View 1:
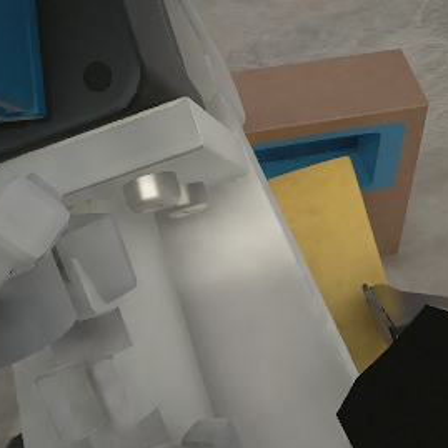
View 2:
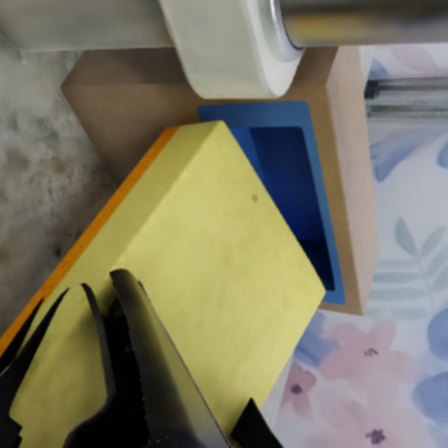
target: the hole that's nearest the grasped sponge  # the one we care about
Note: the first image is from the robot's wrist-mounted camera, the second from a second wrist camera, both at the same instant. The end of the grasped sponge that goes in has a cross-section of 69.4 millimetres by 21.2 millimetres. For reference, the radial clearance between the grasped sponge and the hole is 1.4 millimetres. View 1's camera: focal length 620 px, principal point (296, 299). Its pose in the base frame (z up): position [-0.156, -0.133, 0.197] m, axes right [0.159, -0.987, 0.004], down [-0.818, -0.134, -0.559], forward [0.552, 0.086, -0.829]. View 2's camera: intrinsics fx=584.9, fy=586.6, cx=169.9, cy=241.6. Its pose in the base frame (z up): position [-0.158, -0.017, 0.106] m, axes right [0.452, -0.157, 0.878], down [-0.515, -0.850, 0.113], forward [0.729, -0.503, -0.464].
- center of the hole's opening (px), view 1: (269, 176)
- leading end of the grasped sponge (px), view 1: (248, 202)
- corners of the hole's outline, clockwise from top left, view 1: (149, 166), (381, 130), (374, 185), (164, 220)
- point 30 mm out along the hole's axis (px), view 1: (288, 248)
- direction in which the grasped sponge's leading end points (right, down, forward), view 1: [-0.24, -0.91, 0.34]
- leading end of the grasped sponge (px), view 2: (254, 211)
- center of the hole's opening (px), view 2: (281, 218)
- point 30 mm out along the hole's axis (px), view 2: (251, 305)
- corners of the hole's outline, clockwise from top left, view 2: (211, 125), (302, 127), (336, 291), (267, 281)
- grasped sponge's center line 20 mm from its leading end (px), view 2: (218, 266)
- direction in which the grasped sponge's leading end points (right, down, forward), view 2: [0.54, -0.76, 0.36]
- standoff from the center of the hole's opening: 5 mm
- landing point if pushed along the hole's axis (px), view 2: (258, 199)
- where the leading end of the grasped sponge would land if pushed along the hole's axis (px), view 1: (246, 192)

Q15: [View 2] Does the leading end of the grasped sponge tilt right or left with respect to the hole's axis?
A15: right

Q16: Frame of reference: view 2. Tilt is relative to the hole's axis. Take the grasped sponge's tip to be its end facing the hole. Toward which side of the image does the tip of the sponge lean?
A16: Right

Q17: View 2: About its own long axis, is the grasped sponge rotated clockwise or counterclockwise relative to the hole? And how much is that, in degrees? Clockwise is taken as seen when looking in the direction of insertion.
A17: 14° counterclockwise

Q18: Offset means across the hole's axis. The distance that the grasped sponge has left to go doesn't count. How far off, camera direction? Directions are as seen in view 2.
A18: 5 mm too close to the camera.

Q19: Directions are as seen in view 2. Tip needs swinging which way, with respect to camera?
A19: Away from the camera.

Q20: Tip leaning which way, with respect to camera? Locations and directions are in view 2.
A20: Toward the camera.

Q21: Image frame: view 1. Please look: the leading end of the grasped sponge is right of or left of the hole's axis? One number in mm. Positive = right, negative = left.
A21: -8

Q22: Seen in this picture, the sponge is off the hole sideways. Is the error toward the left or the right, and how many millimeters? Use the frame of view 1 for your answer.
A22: Toward the left, 8 mm

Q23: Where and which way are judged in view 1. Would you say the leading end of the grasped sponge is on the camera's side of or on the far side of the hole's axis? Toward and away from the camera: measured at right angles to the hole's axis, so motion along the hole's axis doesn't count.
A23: far side

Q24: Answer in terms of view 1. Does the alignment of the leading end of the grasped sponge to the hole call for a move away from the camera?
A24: no

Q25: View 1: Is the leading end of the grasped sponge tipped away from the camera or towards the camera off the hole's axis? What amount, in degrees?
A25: 13° towards
